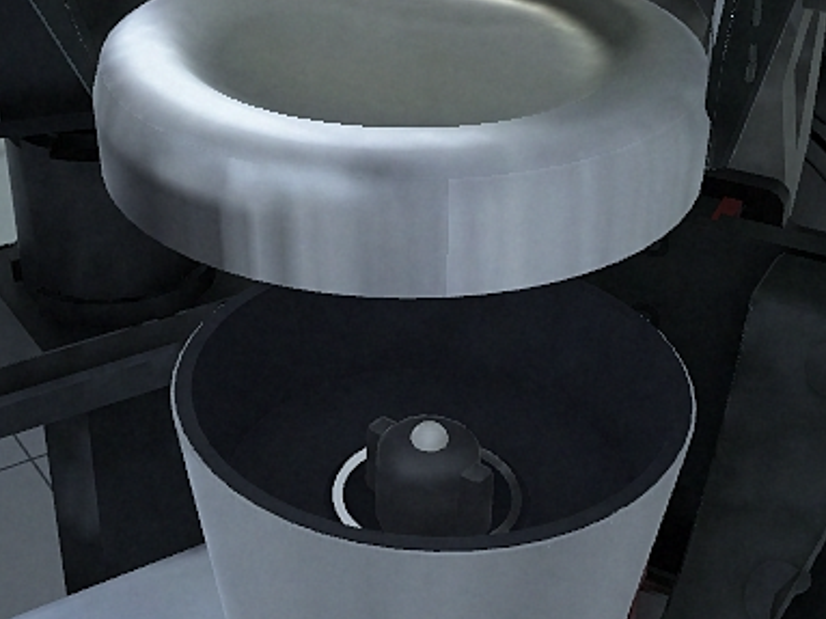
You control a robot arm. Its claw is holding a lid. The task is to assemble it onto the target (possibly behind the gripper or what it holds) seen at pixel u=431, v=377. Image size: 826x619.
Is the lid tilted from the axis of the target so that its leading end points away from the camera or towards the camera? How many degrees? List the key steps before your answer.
Leading end at (401, 147)
10 mm back along its center line: (402, 60)
If it were straight, that would be at (403, 61)
The difference has a component of 0.9 px away from the camera
At about 3.79 px/mm, that's 0.9 / 3.79 = 0.2 mm
Its top leans asin(0.2 / 10) = 1° that way, so its leading end points towards the camera
Final answer: 1 deg towards

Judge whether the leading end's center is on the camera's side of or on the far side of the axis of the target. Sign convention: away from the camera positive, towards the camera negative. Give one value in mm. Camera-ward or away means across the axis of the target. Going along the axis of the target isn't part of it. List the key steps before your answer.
Leading end at (401, 147), target at (431, 377)
Gap along the axis ≈ 29.3 mm
Pushed straight on, it lands at (395, 368)
Its miss has a component of 8.0 px away from the camera
Scale that way ≈ 4.78 px/mm
Offset = 8.0 / 4.78 = 1.7 mm
Final answer: 1.7
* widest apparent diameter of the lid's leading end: 599 px
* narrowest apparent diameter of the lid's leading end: 257 px
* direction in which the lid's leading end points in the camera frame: [0.00, 0.84, 0.54]
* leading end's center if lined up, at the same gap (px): (441, 155)
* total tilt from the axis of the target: 2 deg
